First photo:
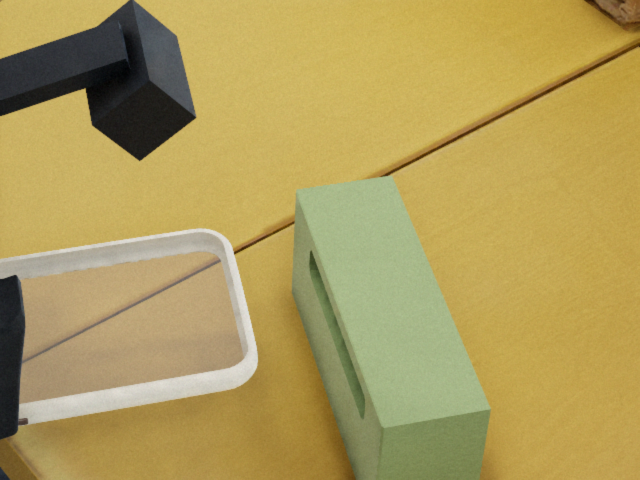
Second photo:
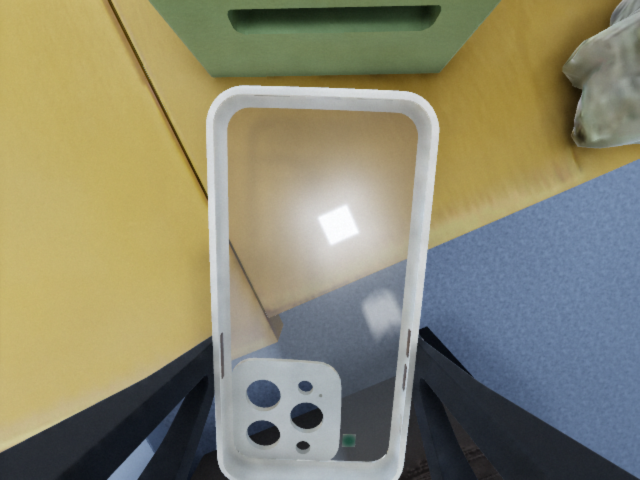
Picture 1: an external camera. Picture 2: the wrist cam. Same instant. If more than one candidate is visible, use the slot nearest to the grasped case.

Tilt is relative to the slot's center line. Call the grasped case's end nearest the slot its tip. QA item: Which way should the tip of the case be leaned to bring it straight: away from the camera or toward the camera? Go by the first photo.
The tip should be leaned 5° away from the camera.
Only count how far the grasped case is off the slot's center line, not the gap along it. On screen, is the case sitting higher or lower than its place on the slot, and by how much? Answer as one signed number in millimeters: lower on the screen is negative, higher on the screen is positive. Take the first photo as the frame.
+17 mm
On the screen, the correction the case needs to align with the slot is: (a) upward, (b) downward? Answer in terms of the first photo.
(b) downward
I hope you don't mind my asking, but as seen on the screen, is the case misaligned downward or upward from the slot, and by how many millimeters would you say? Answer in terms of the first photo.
Upward, 17 mm
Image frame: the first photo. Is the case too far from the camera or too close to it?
Too close to the camera, by 12 mm.
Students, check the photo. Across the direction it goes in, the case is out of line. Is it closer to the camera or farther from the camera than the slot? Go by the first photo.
Closer
